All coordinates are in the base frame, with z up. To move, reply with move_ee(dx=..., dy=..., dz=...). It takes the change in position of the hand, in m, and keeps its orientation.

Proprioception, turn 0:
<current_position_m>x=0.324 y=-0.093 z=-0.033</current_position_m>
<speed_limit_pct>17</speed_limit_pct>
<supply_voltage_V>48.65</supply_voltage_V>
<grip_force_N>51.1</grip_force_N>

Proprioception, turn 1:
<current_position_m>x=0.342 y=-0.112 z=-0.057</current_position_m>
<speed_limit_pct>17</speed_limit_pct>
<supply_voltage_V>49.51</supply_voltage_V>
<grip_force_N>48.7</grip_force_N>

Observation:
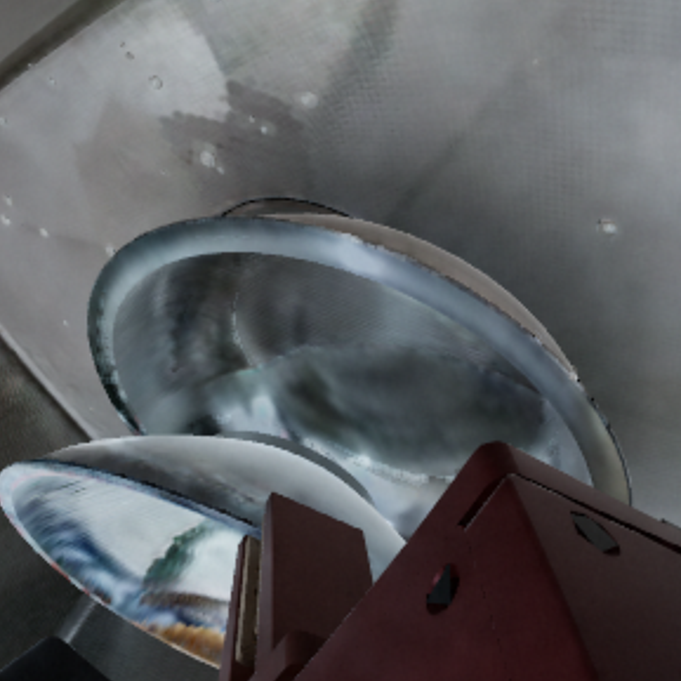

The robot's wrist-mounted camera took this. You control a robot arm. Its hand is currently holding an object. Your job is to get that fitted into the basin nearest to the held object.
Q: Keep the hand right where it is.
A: move_ee(dx=0.000, dy=0.000, dz=0.000)
